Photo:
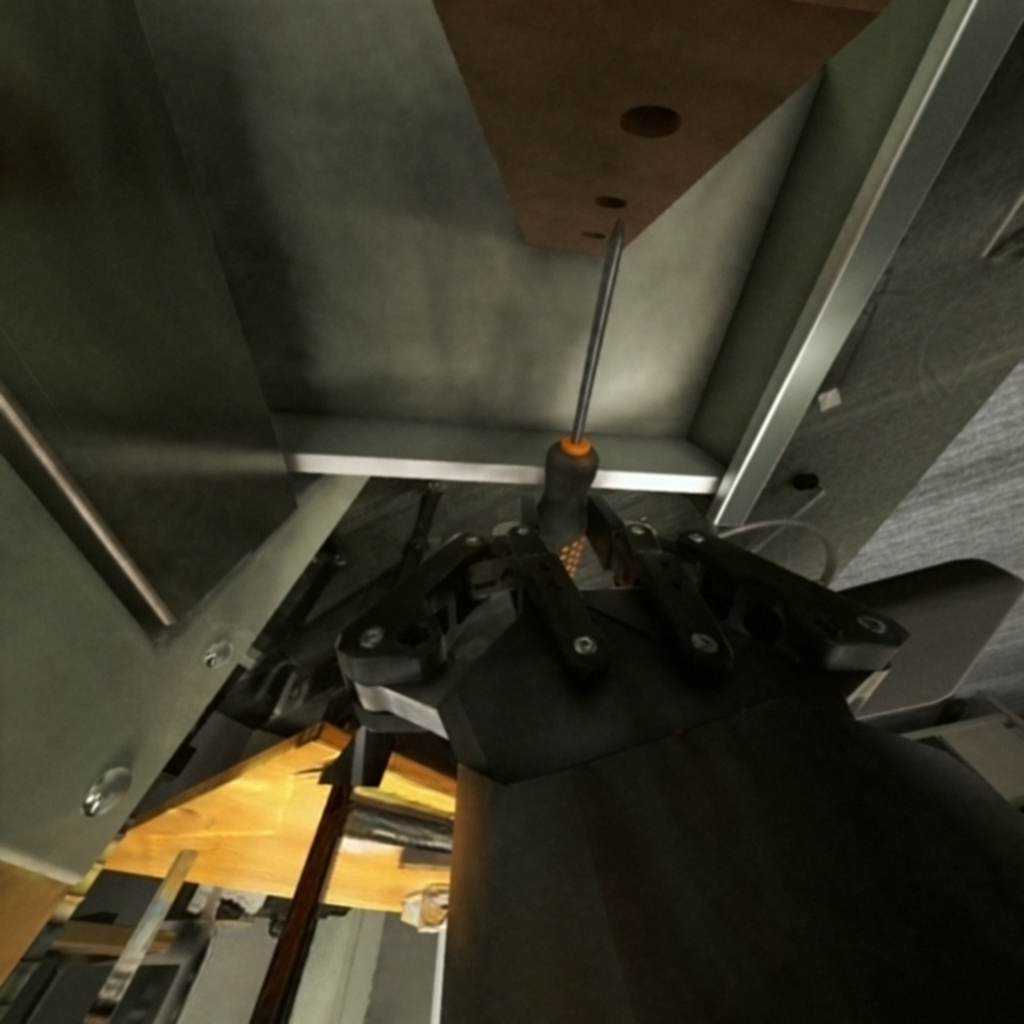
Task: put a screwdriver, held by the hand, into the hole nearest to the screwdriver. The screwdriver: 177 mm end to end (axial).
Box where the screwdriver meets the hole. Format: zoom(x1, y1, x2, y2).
zoom(550, 160, 730, 340)
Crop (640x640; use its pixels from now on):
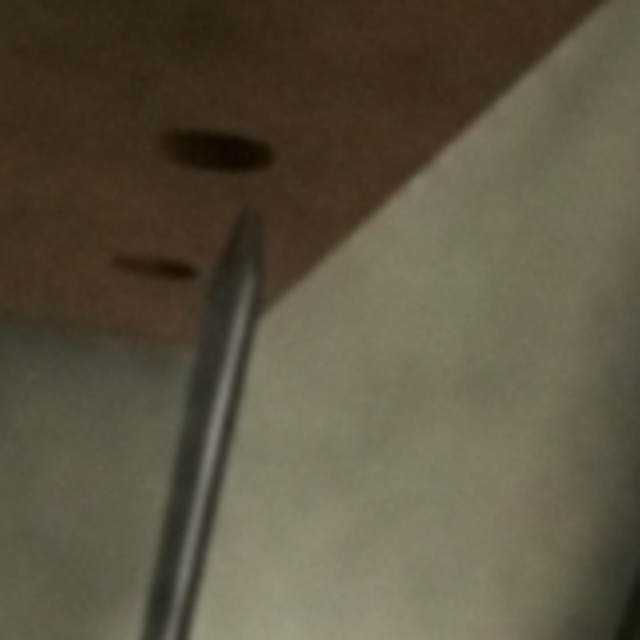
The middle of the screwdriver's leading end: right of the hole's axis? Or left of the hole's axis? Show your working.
Leading end at (251, 209), hole at (212, 152)
Gap along the axis ≈ 2.3 mm
Pushed straight in, it lands at (261, 169)
Its miss has a component of 51.8 px right
Scale that way ≈ 13.44 px/mm
Offset = 51.8 / 13.44 = 3.9 mm
Answer: right
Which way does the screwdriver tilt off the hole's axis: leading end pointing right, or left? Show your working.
Leading end at (251, 209)
20 mm back along its center line: (189, 511)
If it were straight, that would be at (179, 513)
The difference has a component of 10.4 px right
At about 11.55 px/mm, that's 10.4 / 11.55 = 0.9 mm
Its rear end leans asin(0.9 / 20) = 3° that way, so its leading end points left
Answer: left
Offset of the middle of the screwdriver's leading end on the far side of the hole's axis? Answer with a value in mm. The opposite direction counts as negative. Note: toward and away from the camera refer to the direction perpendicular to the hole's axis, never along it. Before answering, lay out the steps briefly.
Leading end at (251, 209), hole at (212, 152)
Gap along the axis ≈ 2.3 mm
Pushed straight in, it lands at (261, 169)
Its miss has a component of 11.0 px away from the camera
Scale that way ≈ 4.01 px/mm
Offset = 11.0 / 4.01 = 2.7 mm
Answer: 2.7
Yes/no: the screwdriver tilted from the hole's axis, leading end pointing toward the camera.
yes
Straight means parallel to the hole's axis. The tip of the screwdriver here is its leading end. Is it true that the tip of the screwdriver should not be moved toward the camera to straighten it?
Yes
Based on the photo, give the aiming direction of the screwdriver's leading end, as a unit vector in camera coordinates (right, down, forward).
[0.05, -0.73, -0.68]
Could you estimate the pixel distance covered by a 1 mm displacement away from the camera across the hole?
4.1
